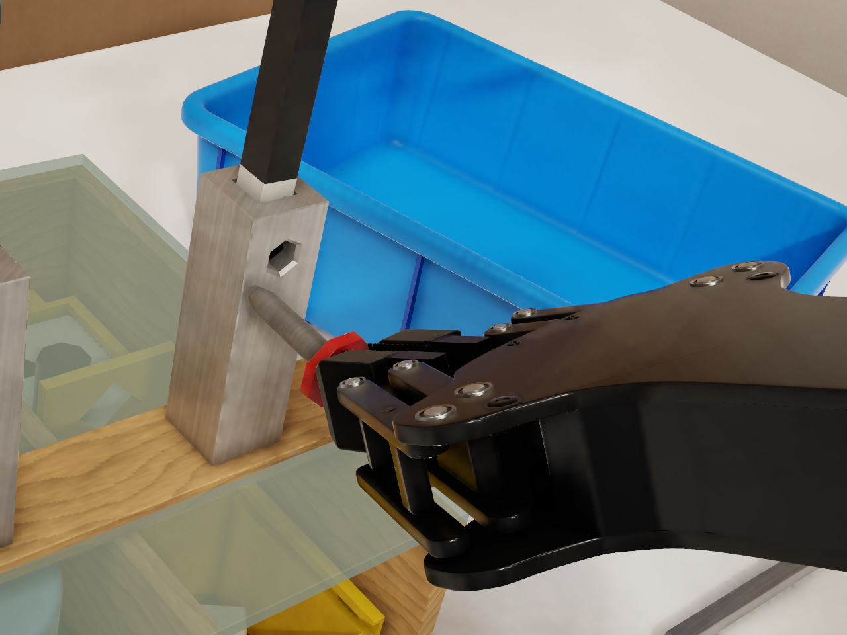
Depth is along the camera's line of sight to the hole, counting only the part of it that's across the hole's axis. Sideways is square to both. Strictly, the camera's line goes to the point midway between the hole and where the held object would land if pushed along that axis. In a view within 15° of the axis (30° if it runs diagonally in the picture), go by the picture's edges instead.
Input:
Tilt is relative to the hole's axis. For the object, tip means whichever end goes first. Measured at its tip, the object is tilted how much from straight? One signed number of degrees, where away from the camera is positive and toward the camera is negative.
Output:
-3°
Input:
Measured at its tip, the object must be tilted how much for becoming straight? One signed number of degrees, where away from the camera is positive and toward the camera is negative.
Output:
+3°
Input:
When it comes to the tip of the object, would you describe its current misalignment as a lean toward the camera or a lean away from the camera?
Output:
Toward
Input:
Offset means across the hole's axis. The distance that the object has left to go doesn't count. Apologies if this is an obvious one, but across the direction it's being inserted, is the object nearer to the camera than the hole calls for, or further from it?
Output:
nearer
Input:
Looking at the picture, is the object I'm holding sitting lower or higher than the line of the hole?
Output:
lower
